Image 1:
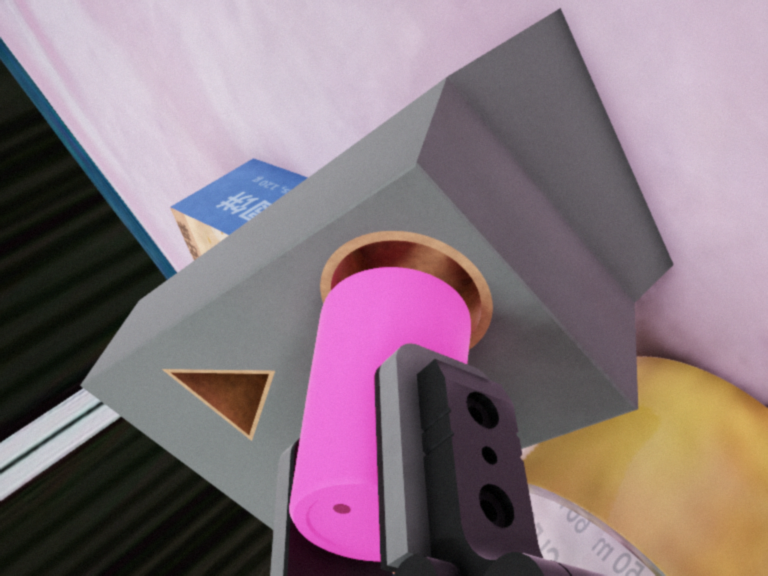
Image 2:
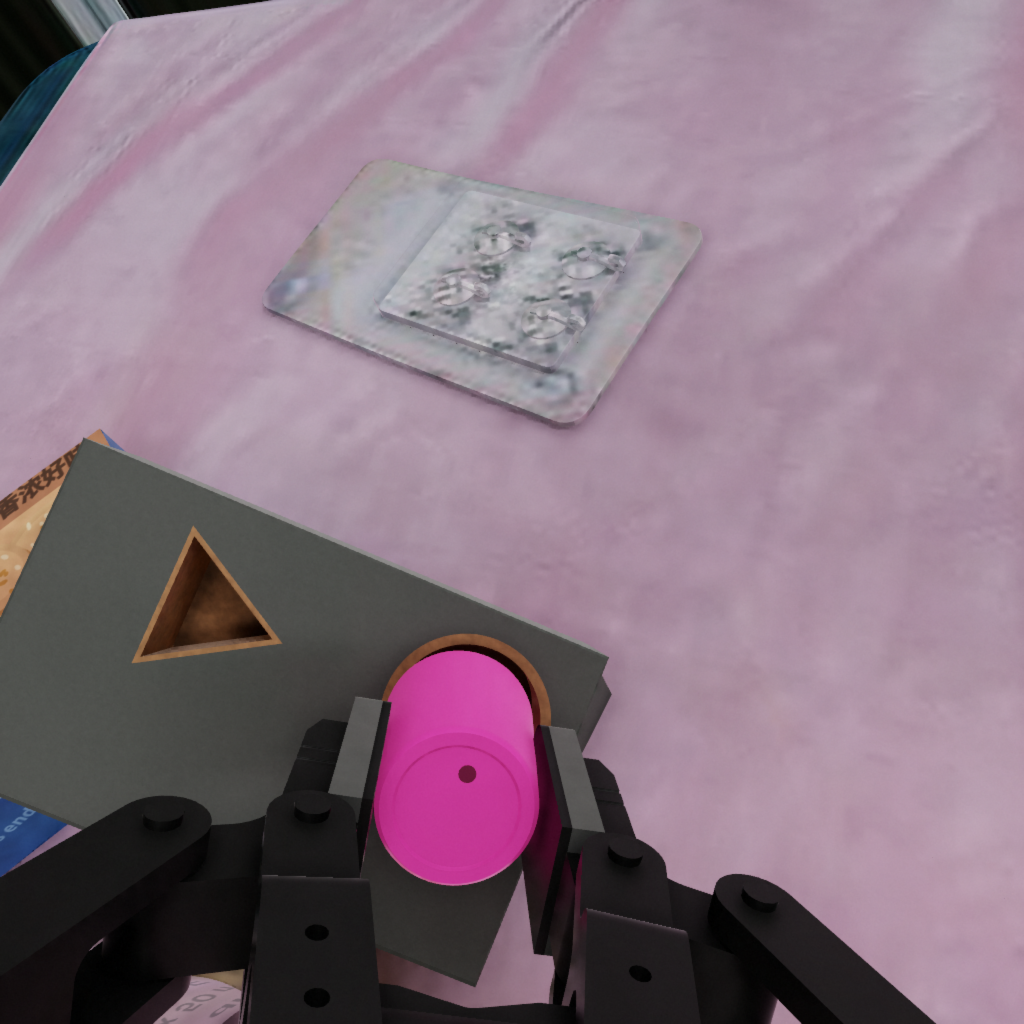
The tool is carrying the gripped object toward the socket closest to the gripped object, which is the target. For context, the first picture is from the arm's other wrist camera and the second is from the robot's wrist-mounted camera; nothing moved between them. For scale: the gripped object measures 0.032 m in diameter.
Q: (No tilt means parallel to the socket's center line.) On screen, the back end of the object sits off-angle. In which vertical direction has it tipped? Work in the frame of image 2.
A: Down

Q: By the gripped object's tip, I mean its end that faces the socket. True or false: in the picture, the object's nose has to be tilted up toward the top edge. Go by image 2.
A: False

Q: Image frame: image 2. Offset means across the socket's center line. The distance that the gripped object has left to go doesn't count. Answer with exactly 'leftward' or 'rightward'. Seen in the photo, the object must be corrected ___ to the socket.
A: rightward

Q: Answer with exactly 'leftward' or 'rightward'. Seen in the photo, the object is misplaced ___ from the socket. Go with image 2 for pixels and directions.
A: leftward
